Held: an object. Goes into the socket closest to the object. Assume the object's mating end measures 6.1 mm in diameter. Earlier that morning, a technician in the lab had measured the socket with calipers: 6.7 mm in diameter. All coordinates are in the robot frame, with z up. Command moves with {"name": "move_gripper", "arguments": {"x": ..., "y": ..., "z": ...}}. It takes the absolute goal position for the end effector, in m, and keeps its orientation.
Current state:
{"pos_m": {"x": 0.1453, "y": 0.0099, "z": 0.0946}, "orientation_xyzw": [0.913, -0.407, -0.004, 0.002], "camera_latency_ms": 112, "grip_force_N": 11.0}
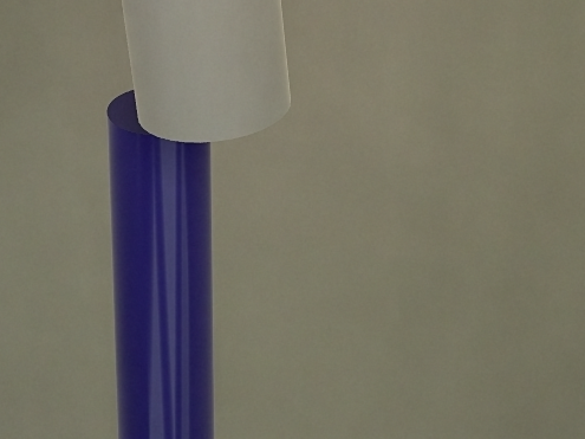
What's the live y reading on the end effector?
0.0099 m
